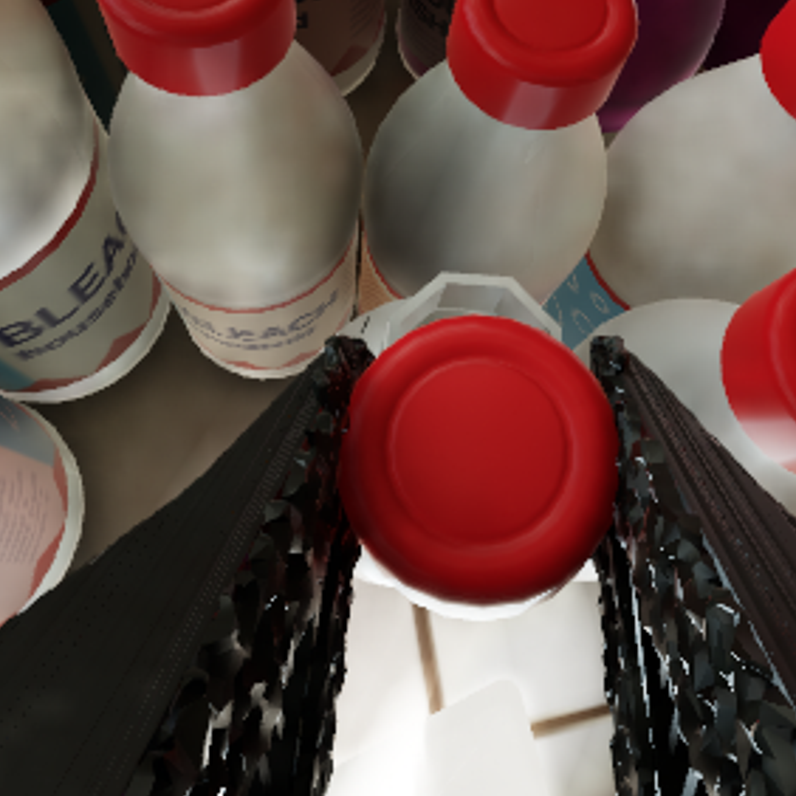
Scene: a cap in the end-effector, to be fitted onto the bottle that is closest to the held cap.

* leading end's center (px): [477, 474]
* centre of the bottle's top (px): [475, 358]
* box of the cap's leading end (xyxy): [347, 349, 608, 621]
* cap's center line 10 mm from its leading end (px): [478, 454]
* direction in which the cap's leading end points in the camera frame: [0.03, 0.50, 0.86]
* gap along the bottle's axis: 5.5 mm
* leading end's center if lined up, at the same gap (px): [482, 348]
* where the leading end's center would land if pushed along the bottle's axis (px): [470, 479]
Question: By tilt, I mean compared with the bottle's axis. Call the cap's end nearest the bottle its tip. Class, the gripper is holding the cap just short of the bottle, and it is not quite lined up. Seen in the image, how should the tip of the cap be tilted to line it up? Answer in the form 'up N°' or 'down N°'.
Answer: up 5°
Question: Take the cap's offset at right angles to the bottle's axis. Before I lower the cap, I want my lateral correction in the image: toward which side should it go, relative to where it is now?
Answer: The right.
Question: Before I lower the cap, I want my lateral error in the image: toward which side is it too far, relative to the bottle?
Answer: The left.
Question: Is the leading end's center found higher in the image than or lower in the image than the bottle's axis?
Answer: lower
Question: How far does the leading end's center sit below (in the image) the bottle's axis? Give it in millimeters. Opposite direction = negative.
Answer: 14.5
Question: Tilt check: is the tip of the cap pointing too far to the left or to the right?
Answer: right
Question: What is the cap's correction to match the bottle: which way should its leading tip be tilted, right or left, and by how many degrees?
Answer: Left, 8 degrees
